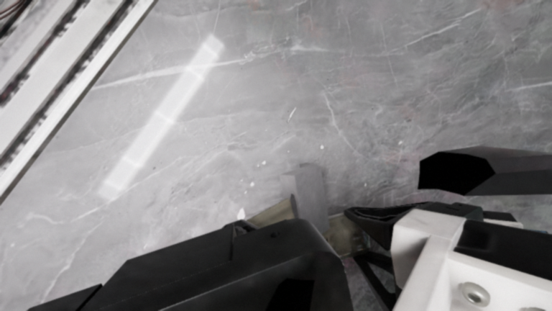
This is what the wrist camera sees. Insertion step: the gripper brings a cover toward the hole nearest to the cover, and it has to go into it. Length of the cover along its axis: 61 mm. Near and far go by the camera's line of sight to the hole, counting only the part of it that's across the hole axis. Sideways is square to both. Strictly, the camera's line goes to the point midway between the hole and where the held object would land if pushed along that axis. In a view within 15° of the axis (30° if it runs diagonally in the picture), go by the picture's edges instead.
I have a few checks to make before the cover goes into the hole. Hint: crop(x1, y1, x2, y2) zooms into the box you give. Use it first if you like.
crop(230, 160, 330, 260)
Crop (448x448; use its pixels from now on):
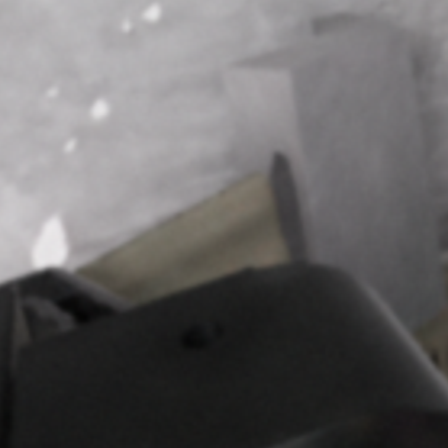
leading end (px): (284, 224)
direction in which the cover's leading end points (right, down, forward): [0.80, -0.30, 0.51]
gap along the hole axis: 1.4 mm
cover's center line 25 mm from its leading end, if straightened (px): (183, 277)
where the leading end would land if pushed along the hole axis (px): (289, 222)

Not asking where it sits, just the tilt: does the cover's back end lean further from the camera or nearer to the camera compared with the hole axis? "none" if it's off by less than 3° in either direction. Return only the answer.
further

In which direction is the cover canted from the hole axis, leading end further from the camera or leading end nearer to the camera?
nearer

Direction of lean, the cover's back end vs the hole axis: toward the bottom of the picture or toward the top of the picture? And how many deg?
down, 3°

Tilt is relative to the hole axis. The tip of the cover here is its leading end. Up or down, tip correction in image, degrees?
Down 3°
